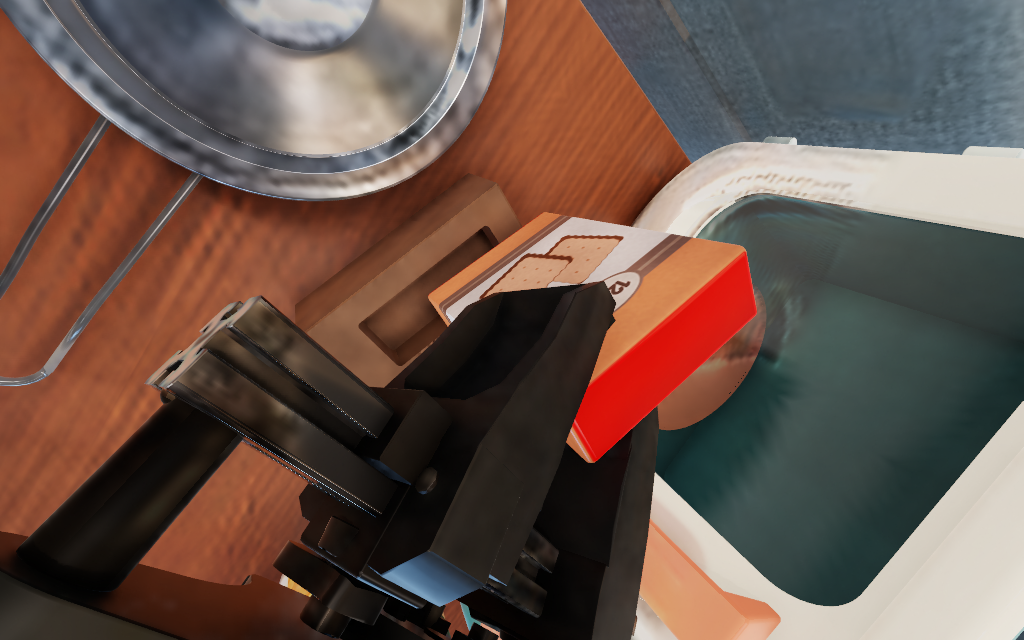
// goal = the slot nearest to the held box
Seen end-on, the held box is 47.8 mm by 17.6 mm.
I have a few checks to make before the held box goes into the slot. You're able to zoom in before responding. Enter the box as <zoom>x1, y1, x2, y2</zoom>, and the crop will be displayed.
<zoom>280, 0, 800, 520</zoom>
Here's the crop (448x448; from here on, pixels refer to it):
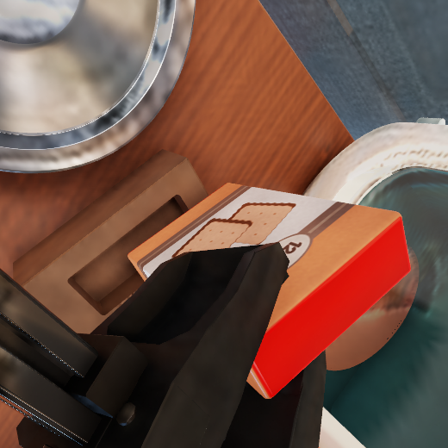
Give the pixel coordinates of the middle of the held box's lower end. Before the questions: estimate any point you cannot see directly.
[188, 235]
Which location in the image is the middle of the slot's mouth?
[139, 256]
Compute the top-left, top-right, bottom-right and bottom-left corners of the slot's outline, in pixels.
[65, 280], [178, 192], [205, 235], [103, 316]
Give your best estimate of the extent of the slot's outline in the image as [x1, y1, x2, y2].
[65, 192, 205, 316]
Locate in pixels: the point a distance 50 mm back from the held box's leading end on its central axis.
[270, 274]
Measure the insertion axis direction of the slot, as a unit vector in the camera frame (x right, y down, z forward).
[-0.42, -0.40, 0.81]
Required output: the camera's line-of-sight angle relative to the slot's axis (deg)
27.1°
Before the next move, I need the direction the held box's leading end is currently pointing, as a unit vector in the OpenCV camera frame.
[-0.46, -0.30, 0.83]
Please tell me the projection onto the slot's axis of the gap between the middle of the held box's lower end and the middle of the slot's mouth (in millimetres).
4.2 mm
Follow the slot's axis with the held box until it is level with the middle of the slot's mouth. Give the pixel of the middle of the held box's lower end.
[184, 231]
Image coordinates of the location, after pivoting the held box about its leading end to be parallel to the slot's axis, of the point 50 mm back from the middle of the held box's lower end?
[262, 292]
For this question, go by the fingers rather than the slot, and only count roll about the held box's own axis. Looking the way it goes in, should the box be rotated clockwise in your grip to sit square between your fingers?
No
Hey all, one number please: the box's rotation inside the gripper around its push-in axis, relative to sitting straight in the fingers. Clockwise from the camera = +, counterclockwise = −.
6.2°
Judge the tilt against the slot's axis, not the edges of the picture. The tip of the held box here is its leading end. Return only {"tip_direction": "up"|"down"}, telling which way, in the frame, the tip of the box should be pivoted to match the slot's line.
{"tip_direction": "up"}
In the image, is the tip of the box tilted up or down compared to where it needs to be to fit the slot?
down
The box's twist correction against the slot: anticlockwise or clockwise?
The twist correction is anticlockwise.
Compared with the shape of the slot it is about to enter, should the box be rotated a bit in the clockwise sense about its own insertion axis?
No
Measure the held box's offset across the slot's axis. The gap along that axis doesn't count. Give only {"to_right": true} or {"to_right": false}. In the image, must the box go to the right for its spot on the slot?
{"to_right": false}
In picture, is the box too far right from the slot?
Yes
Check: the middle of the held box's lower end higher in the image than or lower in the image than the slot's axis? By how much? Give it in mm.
Higher, 7.1 mm
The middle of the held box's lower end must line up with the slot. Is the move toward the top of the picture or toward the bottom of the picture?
Down
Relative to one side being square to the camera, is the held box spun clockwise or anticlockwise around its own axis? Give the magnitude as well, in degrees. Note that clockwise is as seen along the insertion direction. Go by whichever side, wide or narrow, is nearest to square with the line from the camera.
Clockwise, 31.7°
